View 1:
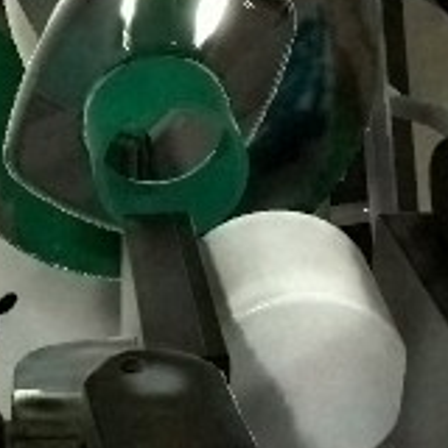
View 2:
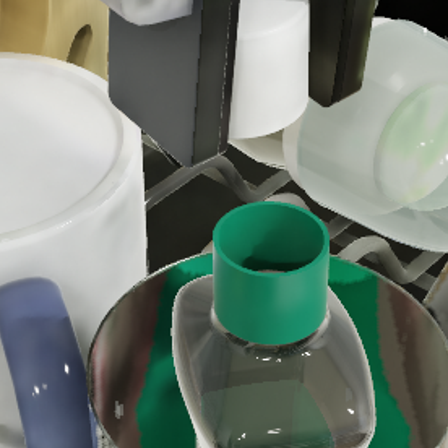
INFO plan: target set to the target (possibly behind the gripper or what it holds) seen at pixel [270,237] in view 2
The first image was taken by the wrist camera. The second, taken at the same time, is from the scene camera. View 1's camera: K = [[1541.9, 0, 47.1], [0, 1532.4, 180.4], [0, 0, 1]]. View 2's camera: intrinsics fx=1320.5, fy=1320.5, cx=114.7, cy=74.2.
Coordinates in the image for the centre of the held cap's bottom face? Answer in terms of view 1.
(268, 301)
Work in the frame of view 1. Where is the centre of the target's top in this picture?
(171, 172)
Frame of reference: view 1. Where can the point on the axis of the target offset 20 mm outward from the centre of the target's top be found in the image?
(191, 244)
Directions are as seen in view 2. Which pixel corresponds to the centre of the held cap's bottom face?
(233, 97)
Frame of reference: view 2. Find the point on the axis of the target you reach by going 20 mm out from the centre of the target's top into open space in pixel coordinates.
(272, 143)
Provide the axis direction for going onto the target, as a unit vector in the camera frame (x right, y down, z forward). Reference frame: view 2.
[0.05, 0.84, 0.54]
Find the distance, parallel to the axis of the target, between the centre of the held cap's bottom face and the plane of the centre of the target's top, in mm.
31.6 mm
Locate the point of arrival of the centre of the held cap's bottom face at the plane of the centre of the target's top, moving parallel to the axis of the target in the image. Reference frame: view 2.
(233, 250)
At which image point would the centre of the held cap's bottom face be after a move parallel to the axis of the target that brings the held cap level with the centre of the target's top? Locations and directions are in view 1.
(227, 181)
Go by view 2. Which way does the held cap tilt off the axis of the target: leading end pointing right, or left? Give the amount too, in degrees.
right, 1 deg
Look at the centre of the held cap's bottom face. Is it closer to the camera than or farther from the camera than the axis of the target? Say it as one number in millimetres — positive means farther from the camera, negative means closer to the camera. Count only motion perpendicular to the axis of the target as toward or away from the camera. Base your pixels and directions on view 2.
-3.8
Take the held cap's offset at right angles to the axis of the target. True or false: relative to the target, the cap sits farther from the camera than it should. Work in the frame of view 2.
False
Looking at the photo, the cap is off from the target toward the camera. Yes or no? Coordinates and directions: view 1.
No
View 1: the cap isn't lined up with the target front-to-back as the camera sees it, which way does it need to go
forward, toward the camera
